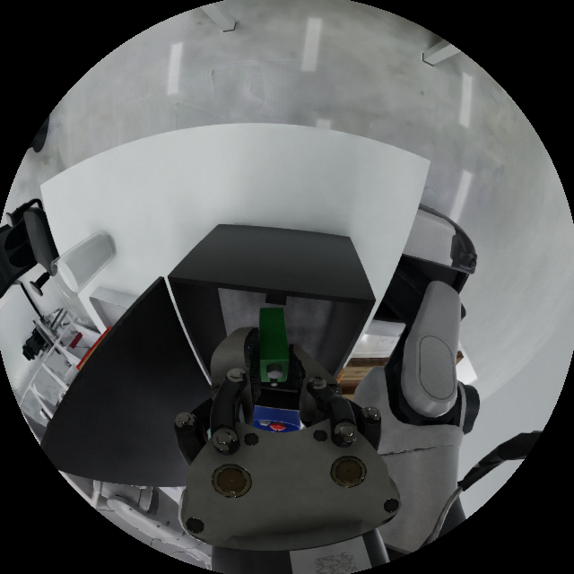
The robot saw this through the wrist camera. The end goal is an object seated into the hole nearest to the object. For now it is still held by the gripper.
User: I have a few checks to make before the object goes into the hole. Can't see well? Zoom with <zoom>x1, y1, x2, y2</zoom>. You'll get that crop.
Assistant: <zoom>200, 230, 360, 390</zoom>
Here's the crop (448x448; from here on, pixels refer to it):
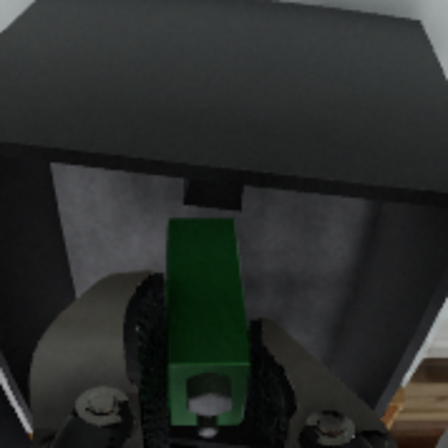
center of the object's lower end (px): (200, 253)
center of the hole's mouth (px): (214, 173)
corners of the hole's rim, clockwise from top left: (183, 131), (248, 139), (241, 211), (183, 204)
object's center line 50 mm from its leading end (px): (207, 399)
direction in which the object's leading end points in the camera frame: [-0.09, -0.58, 0.81]
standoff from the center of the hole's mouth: 36 mm
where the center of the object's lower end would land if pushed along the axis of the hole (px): (215, 178)
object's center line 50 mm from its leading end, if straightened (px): (170, 400)
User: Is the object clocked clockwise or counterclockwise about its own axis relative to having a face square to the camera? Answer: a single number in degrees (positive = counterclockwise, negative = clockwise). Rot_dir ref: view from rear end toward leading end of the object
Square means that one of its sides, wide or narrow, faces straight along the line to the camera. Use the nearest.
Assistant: -3.2
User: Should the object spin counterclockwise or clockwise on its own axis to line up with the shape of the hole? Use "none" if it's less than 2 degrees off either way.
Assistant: none
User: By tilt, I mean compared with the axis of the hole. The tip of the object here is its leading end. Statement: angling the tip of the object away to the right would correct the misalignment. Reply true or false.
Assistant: true
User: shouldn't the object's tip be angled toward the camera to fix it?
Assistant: yes
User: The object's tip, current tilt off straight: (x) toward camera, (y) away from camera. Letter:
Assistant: y
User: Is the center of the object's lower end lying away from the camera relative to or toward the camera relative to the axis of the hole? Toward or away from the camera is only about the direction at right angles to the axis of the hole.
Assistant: away
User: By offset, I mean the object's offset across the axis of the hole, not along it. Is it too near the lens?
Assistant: No
